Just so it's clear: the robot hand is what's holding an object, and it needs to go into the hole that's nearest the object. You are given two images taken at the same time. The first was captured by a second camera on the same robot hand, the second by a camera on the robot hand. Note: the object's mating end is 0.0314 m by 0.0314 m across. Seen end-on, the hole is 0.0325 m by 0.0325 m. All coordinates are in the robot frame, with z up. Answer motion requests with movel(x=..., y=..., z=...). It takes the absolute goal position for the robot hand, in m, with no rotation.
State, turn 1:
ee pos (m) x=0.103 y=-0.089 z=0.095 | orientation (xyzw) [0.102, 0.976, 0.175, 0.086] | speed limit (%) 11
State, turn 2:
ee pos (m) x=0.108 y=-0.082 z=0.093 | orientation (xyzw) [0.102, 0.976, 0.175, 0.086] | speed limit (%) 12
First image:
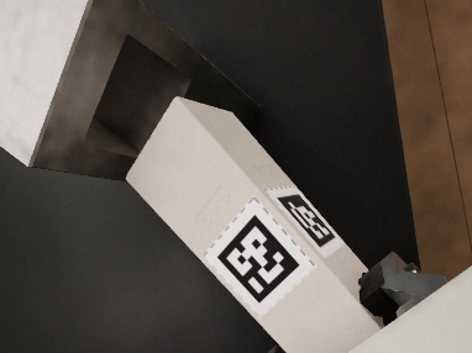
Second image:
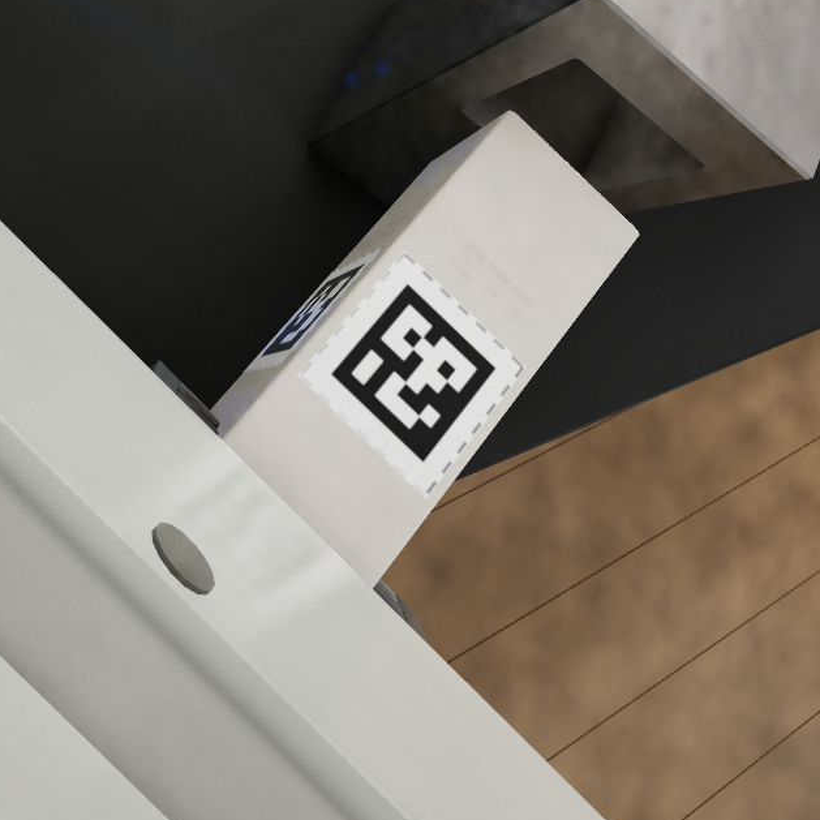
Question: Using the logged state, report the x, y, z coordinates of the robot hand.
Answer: x=0.108 y=-0.082 z=0.093
